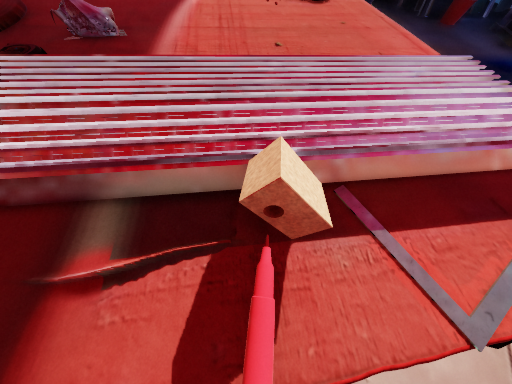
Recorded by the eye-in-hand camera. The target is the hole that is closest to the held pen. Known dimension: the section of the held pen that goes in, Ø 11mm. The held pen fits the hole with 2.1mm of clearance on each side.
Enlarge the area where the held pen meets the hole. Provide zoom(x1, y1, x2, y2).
zoom(180, 170, 350, 340)
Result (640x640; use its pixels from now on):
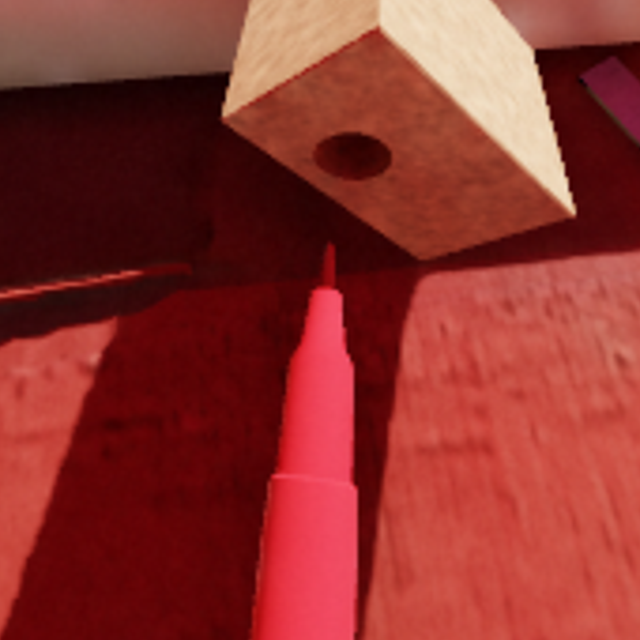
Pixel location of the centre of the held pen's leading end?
(329, 242)
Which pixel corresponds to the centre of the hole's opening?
(352, 157)
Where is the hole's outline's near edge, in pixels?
(354, 132)
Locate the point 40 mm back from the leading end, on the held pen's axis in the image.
(307, 574)
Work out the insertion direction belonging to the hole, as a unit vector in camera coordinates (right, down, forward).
[0.11, -0.72, 0.69]
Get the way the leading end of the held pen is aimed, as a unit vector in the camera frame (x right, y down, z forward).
[0.11, -0.78, 0.62]
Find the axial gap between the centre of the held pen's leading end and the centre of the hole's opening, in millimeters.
22.3 mm
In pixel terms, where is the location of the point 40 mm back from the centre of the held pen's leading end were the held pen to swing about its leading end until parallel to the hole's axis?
(307, 574)
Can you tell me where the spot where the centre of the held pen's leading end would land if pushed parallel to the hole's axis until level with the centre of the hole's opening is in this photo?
(337, 132)
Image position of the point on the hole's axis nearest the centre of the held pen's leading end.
(347, 266)
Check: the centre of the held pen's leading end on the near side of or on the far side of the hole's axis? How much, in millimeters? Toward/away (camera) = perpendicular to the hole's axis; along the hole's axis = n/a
near side, 7.4 mm
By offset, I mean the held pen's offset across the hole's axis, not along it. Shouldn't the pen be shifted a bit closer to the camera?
No
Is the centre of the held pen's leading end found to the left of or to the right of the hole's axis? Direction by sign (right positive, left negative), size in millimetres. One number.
-3.1
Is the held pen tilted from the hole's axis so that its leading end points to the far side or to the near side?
near side
